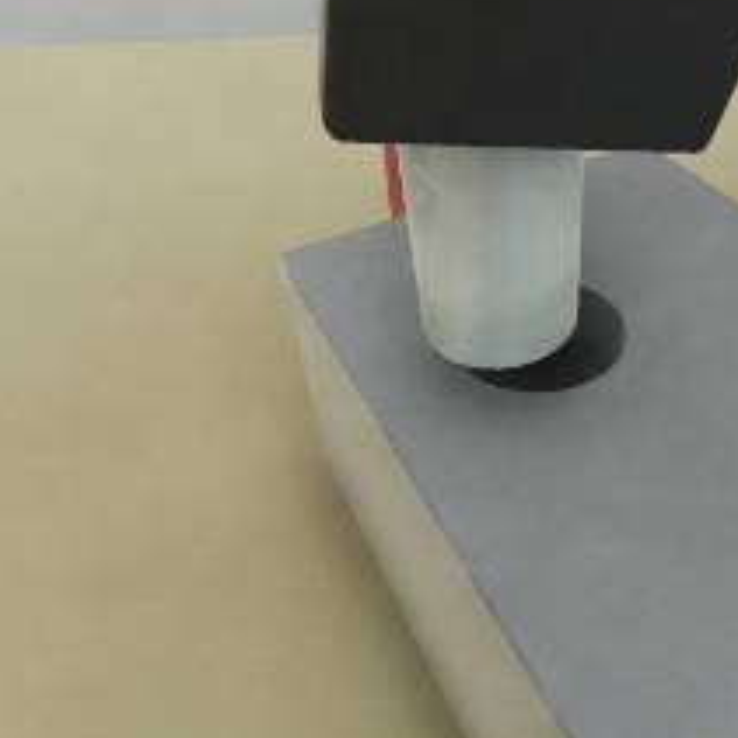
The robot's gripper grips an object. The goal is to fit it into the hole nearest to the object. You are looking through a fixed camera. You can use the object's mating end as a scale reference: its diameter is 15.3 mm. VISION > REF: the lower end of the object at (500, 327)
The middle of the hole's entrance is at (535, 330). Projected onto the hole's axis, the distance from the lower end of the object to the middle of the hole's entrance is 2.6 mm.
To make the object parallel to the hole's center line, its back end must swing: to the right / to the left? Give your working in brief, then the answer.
Bottom at (500, 327)
10 mm back along its center line: (494, 244)
If it were straight, that would be at (499, 240)
The difference has a component of 4.1 px to the left
At about 11.13 px/mm, that's 4.1 / 11.13 = 0.4 mm
Its back end leans asin(0.4 / 10) = 2° that way, so its bottom points to the right
Answer: right
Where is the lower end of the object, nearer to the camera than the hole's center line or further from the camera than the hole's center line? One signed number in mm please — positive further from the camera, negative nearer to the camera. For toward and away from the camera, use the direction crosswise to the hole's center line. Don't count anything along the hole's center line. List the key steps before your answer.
Bottom at (500, 327), hole at (535, 330)
Gap along the axis ≈ 2.6 mm
Pushed straight in, it lands at (500, 346)
Its miss has a component of 16.3 px nearer to the camera
Scale that way ≈ 6.29 px/mm
Offset = 16.3 / 6.29 = 2.6 mm
Answer: -2.6
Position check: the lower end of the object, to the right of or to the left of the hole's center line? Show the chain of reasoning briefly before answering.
Bottom at (500, 327), hole at (535, 330)
Gap along the axis ≈ 2.6 mm
Pushed straight in, it lands at (500, 346)
Its miss has a component of 34.5 px to the left
Scale that way ≈ 9.88 px/mm
Offset = 34.5 / 9.88 = 3.5 mm
Answer: left
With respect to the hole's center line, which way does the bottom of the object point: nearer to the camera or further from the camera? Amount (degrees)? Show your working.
If it were straight, the object would be seen about 51° from end-on
It's seen about 48° from end-on
Its back end leans 51 - 48 = 3° nearer to the camera, so its bottom points further from the camera
Answer: further, 3 degrees
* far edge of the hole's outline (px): (534, 277)
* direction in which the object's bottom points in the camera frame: [0.12, 0.69, 0.71]
